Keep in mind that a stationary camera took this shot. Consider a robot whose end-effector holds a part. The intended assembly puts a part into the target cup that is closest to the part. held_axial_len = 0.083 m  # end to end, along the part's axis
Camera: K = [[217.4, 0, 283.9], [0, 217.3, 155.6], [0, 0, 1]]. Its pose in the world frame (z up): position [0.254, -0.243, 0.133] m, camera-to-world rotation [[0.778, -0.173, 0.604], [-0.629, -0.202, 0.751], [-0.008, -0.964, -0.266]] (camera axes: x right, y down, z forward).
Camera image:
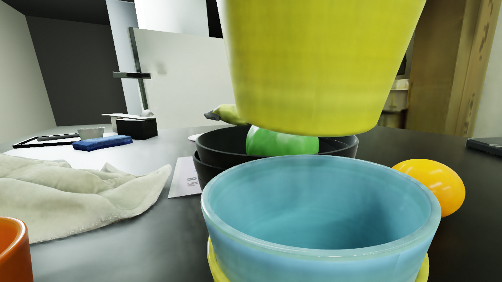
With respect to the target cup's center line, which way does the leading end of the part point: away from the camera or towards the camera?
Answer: Away
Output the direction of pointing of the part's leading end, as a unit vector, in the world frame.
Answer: [0.05, 0.16, -0.99]
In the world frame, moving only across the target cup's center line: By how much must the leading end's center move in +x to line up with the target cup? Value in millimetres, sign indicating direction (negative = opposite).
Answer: -8
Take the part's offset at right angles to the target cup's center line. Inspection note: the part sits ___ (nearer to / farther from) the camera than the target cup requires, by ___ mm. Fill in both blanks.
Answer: Farther from, 15 mm
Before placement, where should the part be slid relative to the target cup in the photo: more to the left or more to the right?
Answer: It should be slid more to the right.
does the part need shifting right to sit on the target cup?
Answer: yes
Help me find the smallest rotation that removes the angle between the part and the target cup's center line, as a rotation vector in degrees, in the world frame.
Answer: [-9, 3, 0]
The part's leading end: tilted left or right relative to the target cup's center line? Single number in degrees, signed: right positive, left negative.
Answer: -4.6
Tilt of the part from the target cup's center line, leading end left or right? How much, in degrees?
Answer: 4.6° left
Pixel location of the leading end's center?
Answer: (305, 116)
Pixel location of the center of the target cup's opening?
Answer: (312, 181)
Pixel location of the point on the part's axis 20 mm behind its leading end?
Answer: (310, 63)
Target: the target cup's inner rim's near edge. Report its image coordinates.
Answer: (314, 249)
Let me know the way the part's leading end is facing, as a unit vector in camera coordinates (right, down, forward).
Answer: [-0.05, 0.91, 0.41]
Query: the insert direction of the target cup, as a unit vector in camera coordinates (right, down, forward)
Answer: [0.01, 0.96, 0.27]
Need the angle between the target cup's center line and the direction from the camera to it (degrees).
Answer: 67.9
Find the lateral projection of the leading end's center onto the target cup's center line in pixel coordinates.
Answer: (314, 120)
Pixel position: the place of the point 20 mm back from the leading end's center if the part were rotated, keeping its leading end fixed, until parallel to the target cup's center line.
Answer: (306, 63)
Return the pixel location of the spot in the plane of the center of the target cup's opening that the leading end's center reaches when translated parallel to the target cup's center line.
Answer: (304, 168)
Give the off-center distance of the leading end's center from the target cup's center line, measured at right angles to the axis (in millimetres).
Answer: 16
